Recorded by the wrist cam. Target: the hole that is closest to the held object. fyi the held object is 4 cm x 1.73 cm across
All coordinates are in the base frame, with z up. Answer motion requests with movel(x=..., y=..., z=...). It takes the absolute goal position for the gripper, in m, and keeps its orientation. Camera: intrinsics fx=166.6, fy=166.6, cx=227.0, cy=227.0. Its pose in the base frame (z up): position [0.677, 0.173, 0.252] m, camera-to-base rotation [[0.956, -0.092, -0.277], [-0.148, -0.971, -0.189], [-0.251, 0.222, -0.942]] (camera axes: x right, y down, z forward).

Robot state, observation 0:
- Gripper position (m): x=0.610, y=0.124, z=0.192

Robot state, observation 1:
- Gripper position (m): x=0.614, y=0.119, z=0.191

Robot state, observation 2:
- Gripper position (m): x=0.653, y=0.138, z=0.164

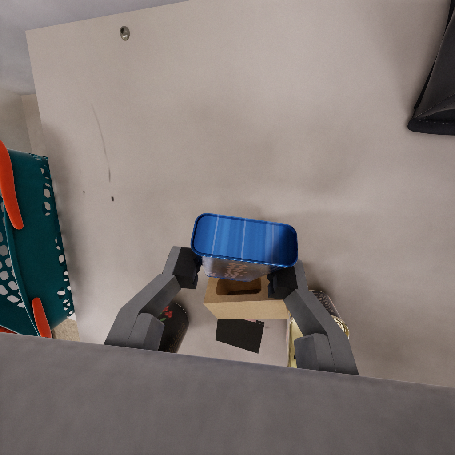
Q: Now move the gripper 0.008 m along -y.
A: movel(x=0.653, y=0.130, z=0.164)

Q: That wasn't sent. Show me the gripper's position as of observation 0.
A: x=0.610, y=0.124, z=0.192
